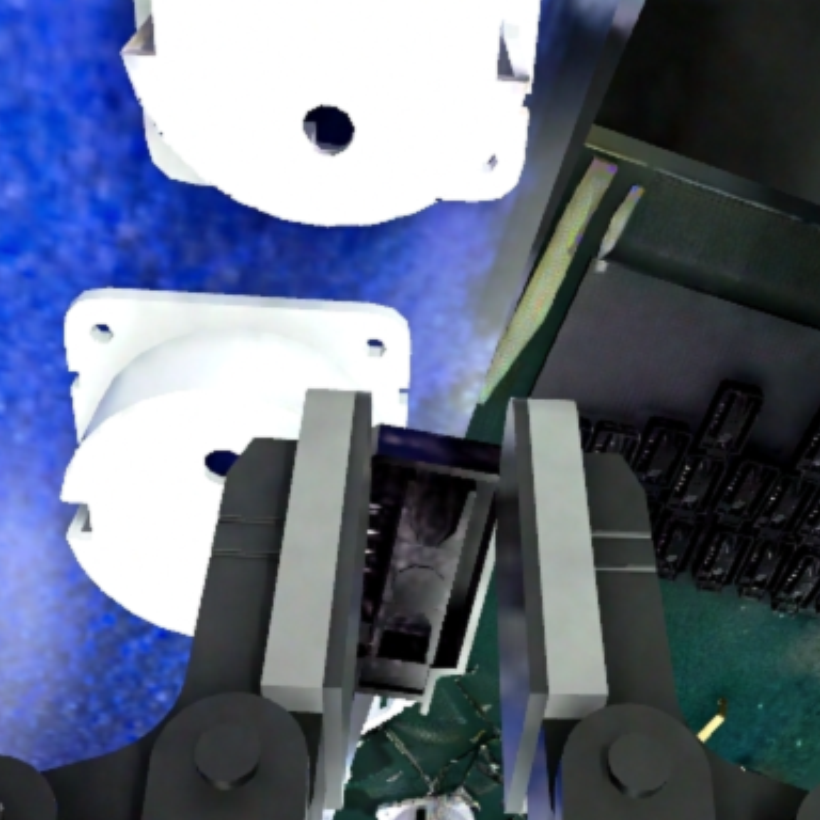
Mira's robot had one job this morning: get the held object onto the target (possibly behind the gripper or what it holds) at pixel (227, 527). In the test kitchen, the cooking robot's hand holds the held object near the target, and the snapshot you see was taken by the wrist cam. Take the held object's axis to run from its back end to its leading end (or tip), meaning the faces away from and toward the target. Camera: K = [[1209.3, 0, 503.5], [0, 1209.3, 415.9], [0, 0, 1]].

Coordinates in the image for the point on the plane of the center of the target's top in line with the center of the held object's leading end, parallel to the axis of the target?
(413, 512)

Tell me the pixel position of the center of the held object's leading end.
(412, 552)

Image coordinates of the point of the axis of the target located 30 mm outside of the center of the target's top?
(187, 706)

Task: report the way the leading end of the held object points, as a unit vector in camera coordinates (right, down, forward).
[-0.04, -0.45, 0.89]

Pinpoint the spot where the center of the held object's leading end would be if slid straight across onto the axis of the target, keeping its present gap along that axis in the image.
(218, 567)

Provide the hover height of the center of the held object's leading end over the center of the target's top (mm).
8 mm

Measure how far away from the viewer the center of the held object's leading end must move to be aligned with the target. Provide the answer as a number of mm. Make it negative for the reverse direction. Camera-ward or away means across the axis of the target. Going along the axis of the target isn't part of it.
6

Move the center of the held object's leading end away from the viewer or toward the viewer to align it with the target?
away

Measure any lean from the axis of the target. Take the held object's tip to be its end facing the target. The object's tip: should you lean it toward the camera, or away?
toward

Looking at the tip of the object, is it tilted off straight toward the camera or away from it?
Away
